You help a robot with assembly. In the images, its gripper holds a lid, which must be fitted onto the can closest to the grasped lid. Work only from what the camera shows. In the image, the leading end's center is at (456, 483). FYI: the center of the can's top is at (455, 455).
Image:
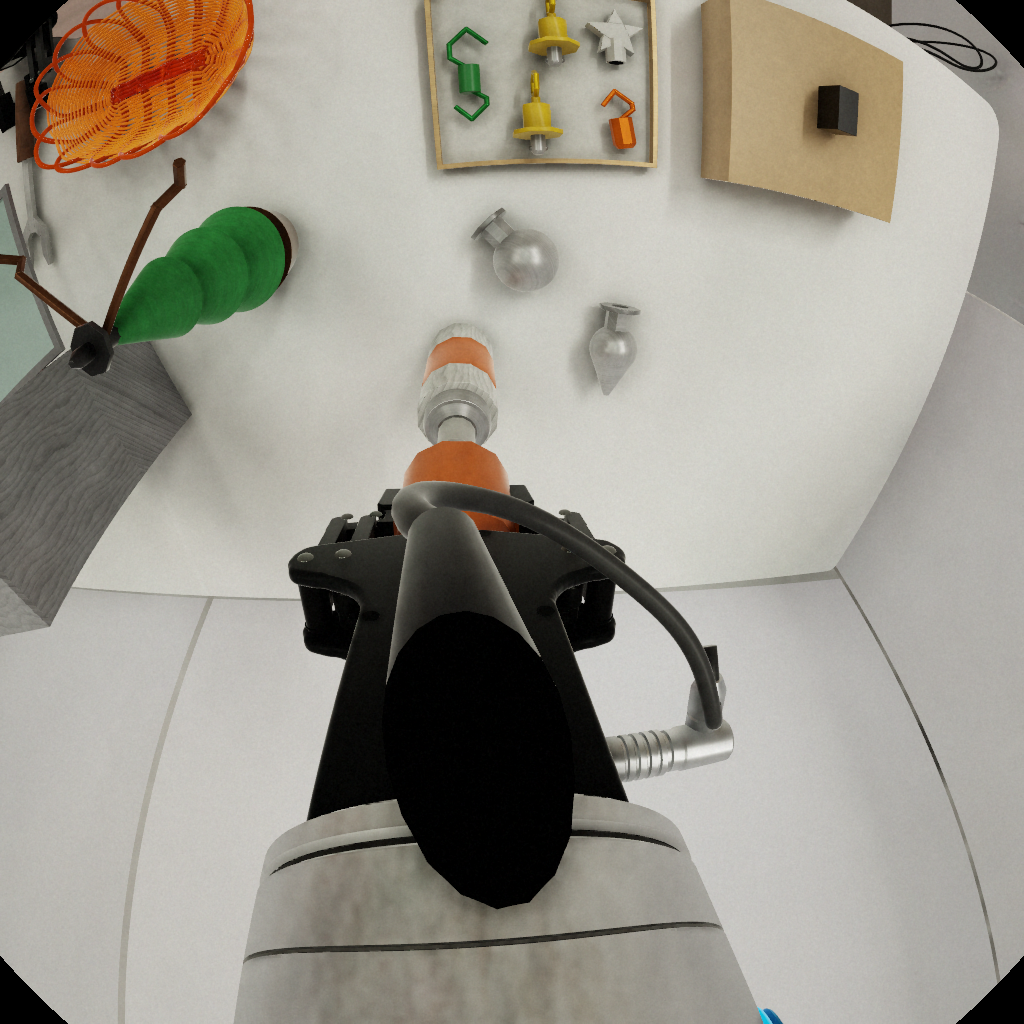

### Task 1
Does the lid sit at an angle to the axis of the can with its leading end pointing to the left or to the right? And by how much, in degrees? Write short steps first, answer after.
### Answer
Leading end at (456, 483)
10 mm back along its center line: (456, 499)
If it were straight, that would be at (455, 499)
The difference has a component of 0.6 px to the right
At about 2.52 px/mm, that's 0.6 / 2.52 = 0.2 mm
Its back end leans asin(0.2 / 10) = 1° that way, so its leading end points to the left
Answer: 1° left
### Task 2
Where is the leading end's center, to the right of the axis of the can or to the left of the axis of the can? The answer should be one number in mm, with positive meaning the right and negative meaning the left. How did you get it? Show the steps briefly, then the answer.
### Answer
Leading end at (456, 483), can at (455, 455)
Gap along the axis ≈ 26.6 mm
Pushed straight on, it lands at (457, 447)
Its miss has a component of 1.0 px to the right
Scale that way ≈ 2.17 px/mm
Offset = 1.0 / 2.17 = 0.5 mm
Answer: +0.5
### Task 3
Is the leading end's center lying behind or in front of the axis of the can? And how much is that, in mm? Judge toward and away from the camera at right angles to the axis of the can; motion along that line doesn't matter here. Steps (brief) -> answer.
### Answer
Leading end at (456, 483), can at (455, 455)
Gap along the axis ≈ 26.6 mm
Pushed straight on, it lands at (457, 447)
Its miss has a component of 7.3 px toward the viewer
Scale that way ≈ 1.79 px/mm
Offset = 7.3 / 1.79 = 4.1 mm
Answer: 4.1 mm in front
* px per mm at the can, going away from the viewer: 1.8
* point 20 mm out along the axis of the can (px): (454, 481)
